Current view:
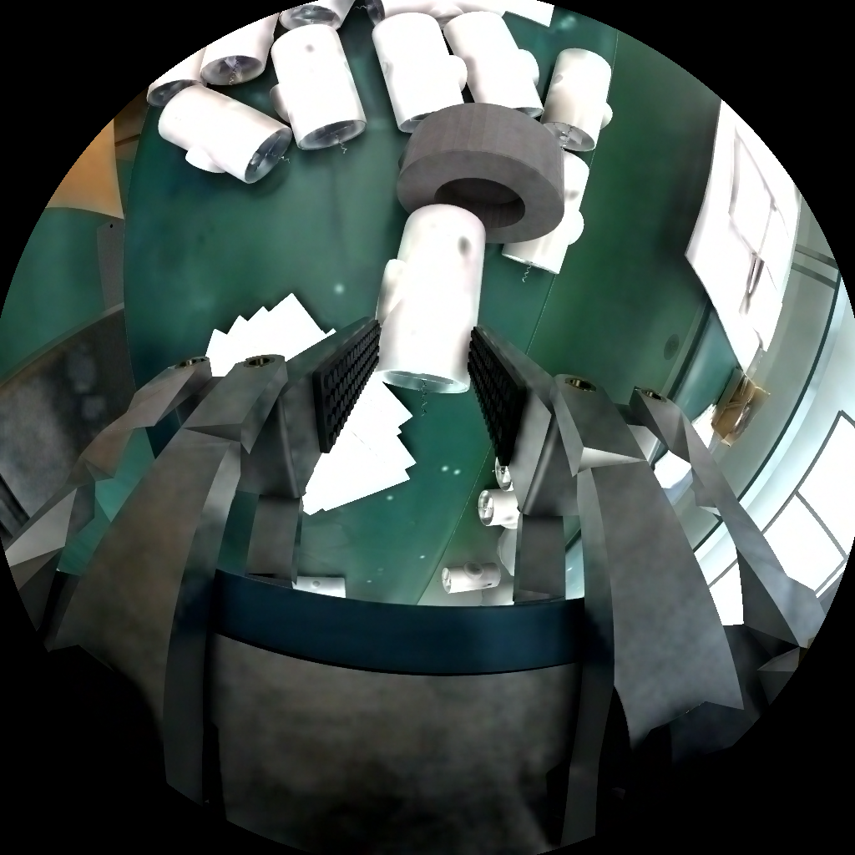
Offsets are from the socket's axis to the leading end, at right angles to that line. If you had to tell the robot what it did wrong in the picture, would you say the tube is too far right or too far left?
I'd say it's too far left.
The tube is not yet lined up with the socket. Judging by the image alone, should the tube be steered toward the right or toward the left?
Toward the right
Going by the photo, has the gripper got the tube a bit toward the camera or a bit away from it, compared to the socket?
A bit away from the camera, 22.9 mm.
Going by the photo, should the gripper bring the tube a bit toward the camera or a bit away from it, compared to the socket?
A bit toward the camera, 22.9 mm.
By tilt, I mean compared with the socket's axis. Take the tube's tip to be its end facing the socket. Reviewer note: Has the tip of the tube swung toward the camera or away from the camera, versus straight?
The tip has swung 10° away from the camera.
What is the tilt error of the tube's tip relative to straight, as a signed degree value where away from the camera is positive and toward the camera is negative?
+10°
